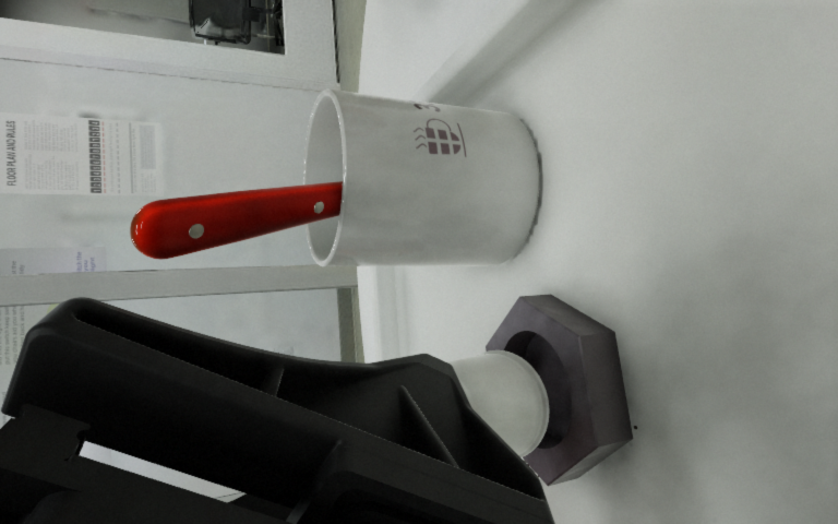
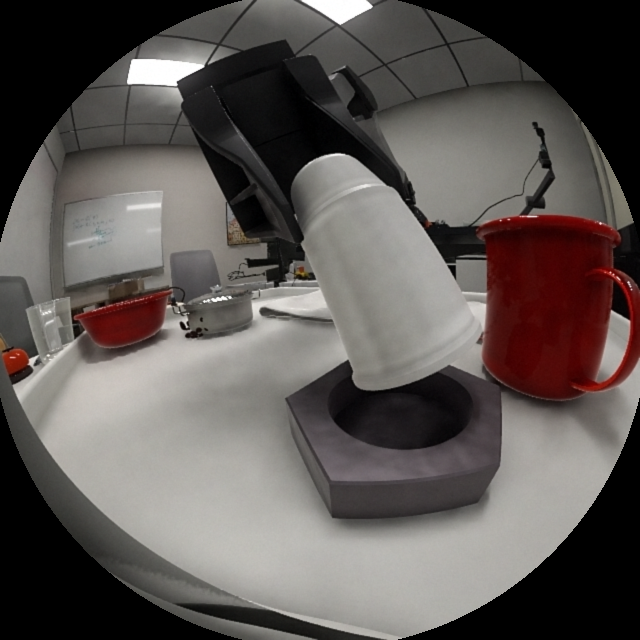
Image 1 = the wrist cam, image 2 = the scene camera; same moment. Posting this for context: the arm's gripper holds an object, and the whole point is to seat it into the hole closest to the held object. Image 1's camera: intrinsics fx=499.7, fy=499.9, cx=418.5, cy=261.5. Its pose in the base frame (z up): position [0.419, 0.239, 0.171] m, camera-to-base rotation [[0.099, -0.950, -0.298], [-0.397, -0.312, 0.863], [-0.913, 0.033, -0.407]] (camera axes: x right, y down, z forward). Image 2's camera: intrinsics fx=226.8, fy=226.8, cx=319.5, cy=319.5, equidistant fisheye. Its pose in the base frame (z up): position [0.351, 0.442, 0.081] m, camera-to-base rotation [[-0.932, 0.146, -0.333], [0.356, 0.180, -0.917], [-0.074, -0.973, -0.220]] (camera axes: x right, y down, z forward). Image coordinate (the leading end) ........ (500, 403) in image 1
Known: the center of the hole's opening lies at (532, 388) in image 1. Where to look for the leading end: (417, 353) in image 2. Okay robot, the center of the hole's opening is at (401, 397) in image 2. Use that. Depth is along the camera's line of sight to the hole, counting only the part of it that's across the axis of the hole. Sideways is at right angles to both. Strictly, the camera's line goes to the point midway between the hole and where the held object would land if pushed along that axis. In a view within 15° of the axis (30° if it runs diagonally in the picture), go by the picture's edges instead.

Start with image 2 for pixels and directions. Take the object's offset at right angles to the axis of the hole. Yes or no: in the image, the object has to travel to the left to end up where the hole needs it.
Yes

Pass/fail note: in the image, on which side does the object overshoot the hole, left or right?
Right

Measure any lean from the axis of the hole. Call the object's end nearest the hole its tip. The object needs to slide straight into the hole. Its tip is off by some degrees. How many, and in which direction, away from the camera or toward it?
5 degrees, toward the camera.

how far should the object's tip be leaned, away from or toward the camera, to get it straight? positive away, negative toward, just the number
+5°

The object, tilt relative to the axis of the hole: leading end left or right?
right

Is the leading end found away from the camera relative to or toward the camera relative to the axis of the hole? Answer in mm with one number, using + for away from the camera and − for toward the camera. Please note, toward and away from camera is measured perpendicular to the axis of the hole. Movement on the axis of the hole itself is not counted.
3.4
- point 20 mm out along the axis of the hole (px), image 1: (493, 394)
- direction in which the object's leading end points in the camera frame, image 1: [0.65, 0.10, 0.75]
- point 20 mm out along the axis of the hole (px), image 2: (405, 341)
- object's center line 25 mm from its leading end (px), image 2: (385, 283)
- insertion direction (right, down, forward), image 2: [0.07, 0.97, 0.22]
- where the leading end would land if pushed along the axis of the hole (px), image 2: (414, 392)
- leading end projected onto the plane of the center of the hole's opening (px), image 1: (529, 398)

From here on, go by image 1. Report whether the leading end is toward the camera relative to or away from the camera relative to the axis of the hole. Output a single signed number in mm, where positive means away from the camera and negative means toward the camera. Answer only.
3.7
